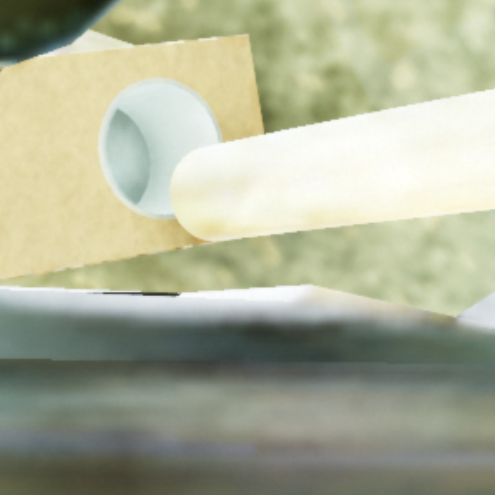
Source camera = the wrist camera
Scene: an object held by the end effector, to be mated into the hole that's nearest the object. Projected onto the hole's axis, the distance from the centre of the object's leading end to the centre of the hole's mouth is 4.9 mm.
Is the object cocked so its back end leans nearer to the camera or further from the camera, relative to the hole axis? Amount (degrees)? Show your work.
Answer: Leading end at (206,194)
50 mm back along its center line: (421,158)
If it were straight, that would be at (430,158)
The difference has a component of 8.8 px nearer to the camera
At about 6.81 px/mm, that's 8.8 / 6.81 = 1.3 mm
Its back end leans asin(1.3 / 50) = 1° that way, so its leading end points further from the camera
Answer: 1 degree nearer
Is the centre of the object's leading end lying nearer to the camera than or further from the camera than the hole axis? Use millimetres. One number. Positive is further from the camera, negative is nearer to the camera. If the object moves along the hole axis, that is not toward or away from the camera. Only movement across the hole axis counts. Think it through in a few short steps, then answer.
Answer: Leading end at (206,194), hole at (162,148)
Gap along the axis ≈ 4.9 mm
Pushed straight in, it lands at (188,197)
Its miss has a component of 16.4 px further from the camera
Scale that way ≈ 6.11 px/mm
Offset = 16.4 / 6.11 = 2.7 mm
Answer: 2.7
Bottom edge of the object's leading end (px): (215,241)
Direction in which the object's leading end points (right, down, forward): [-0.52, 0.09, 0.85]
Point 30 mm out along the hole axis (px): (280,123)
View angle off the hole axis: 30 degrees
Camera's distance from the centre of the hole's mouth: 24.4 cm
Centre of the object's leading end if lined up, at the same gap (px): (180,145)
